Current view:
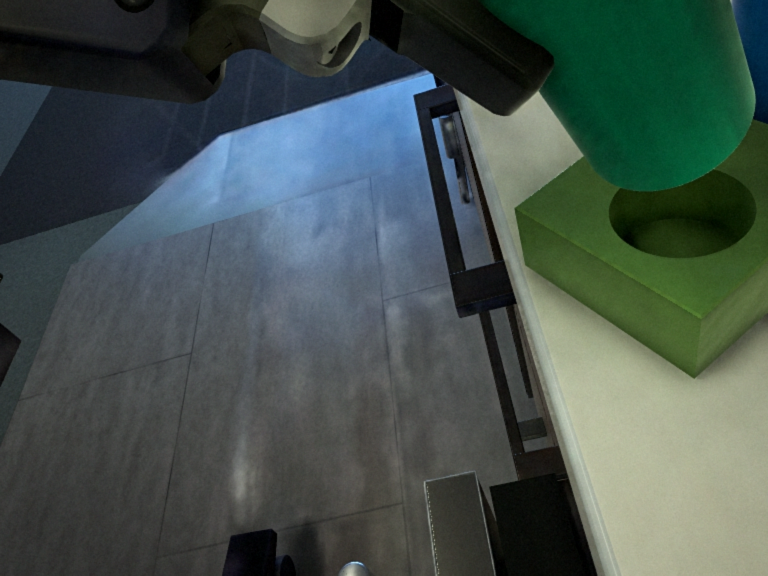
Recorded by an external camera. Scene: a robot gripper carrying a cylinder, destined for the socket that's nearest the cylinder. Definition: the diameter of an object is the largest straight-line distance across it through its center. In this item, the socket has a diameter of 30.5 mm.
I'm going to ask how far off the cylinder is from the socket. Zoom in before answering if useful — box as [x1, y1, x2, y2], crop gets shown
[298, 0, 768, 470]
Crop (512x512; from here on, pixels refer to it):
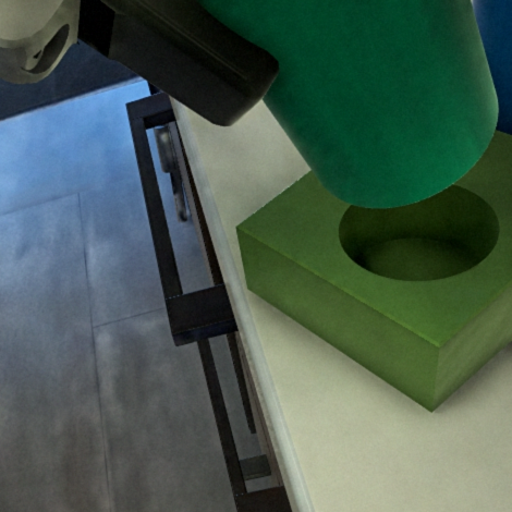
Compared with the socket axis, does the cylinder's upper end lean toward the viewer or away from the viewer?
Toward
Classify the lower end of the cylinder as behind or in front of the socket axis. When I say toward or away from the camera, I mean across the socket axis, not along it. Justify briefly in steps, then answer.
Lower end at (398, 132), socket at (415, 227)
Gap along the axis ≈ 32.0 mm
Pushed straight in, it lands at (394, 263)
Its miss has a component of 35.6 px toward the viewer
Scale that way ≈ 3.42 px/mm
Offset = 35.6 / 3.42 = 10.4 mm
=> In front
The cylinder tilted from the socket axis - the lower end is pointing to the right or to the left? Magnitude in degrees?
Right, 15°
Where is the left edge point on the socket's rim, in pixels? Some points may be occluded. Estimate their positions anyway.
(338, 228)
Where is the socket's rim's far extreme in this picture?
(417, 180)
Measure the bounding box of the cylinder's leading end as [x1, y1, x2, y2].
[313, 57, 499, 210]
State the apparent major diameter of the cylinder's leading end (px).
197 px
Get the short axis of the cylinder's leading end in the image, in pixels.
138 px
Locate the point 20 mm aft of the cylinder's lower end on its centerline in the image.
(363, 58)
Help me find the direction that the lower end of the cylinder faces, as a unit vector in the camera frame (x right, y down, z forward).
[0.59, 0.36, 0.72]
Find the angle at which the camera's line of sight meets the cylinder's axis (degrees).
38°
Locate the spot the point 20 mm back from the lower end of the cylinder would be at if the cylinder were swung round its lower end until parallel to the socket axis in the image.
(403, 21)
